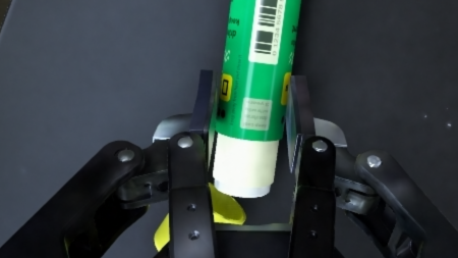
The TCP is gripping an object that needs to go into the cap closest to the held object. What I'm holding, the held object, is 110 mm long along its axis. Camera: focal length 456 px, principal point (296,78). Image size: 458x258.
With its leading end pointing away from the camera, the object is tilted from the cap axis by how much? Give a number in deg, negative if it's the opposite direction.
3.4
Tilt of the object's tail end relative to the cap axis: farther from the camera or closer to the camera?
closer
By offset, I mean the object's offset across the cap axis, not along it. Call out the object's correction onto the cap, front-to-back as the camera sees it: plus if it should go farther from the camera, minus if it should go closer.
+3.7 mm
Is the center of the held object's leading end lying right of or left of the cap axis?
right
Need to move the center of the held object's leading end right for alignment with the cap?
no
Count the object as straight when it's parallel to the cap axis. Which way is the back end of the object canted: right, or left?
It's canted left.
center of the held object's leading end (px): (241,188)
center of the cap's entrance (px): (218,200)
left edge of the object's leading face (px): (214,183)
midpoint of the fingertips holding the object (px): (253,92)
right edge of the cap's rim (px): (243,217)
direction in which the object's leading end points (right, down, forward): [-0.14, 0.99, 0.07]
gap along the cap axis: 0.0119 m
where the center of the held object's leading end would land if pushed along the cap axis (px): (227,209)
